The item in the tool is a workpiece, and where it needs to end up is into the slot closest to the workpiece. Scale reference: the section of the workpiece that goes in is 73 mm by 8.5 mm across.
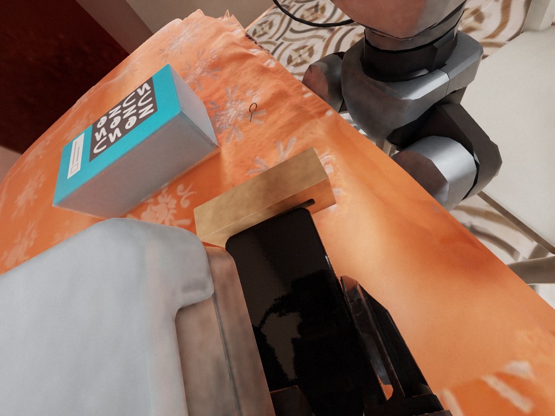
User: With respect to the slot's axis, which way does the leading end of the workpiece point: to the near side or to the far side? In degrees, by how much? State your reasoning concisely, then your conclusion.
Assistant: If it were straight, the workpiece would be seen about 66° from end-on
It's seen about 69° from end-on
Its tail end leans 69 - 66 = 3° to the far side, so its leading end points to the near side
=> 3 deg to the near side

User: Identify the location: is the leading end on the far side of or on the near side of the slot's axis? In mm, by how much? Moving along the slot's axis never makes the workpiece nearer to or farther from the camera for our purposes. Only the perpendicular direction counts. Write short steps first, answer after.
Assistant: Leading end at [264, 223], slot at [270, 220]
Gap along the axis ≈ 1.2 mm
Pushed straight in, it lands at [264, 221]
Its miss has a component of 1.1 px to the near side
Scale that way ≈ 0.51 px/mm
Offset = 1.1 / 0.51 = 2.2 mm
=> 2.2 mm to the near side

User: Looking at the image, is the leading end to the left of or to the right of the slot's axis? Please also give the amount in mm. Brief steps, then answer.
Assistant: Leading end at [264, 223], slot at [270, 220]
Gap along the axis ≈ 1.2 mm
Pushed straight in, it lands at [264, 221]
Its miss has a component of 6.9 px left
Scale that way ≈ 1.26 px/mm
Offset = 6.9 / 1.26 = 5.5 mm
=> 5.5 mm left

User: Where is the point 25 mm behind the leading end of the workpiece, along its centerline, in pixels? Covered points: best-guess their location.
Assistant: [273, 253]

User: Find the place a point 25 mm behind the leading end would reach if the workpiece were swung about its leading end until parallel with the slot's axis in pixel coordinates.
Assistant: [273, 253]
